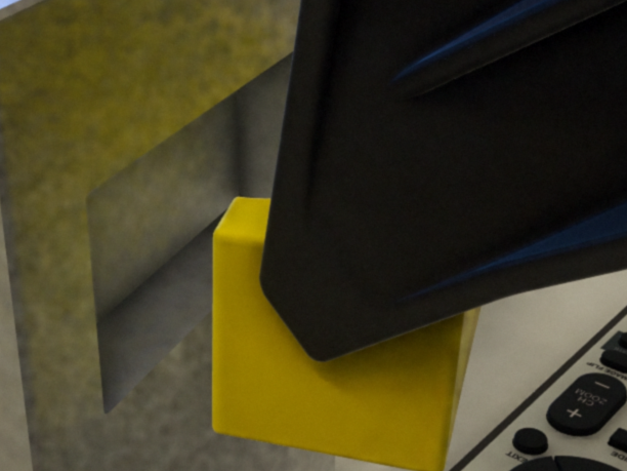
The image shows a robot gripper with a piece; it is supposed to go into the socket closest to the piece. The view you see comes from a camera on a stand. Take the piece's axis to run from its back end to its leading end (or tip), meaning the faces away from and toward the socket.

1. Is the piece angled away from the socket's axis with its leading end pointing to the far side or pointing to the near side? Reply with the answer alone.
Near side

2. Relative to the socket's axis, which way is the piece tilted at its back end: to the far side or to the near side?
Far side

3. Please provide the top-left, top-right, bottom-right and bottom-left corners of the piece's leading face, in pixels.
(329, 48), (320, 212), (208, 434), (208, 232)

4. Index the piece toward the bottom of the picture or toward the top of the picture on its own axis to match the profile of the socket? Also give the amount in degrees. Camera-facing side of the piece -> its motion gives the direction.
1.4° up

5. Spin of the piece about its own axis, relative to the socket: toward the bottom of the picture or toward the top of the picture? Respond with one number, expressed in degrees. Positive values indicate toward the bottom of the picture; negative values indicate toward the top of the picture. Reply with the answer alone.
1.4

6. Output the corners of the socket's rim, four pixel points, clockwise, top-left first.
(85, 195), (309, 35), (308, 214), (104, 417)

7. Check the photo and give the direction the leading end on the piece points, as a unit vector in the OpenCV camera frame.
[-0.96, -0.15, 0.23]

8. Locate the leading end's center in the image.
(274, 220)

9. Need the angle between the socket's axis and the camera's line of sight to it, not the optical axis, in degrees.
63.7

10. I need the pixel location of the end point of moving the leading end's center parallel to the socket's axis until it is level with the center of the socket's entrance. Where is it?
(224, 209)

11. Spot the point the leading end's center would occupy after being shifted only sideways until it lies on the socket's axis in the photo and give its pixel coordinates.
(268, 218)

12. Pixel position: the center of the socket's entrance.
(217, 206)

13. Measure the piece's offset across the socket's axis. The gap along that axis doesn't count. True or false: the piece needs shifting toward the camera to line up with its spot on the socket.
True

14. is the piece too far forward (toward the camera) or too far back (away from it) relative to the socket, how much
too far back, 2.3 mm

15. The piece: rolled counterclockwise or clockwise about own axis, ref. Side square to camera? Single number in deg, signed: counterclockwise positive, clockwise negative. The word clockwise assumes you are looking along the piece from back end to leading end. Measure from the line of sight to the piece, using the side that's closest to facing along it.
31.3
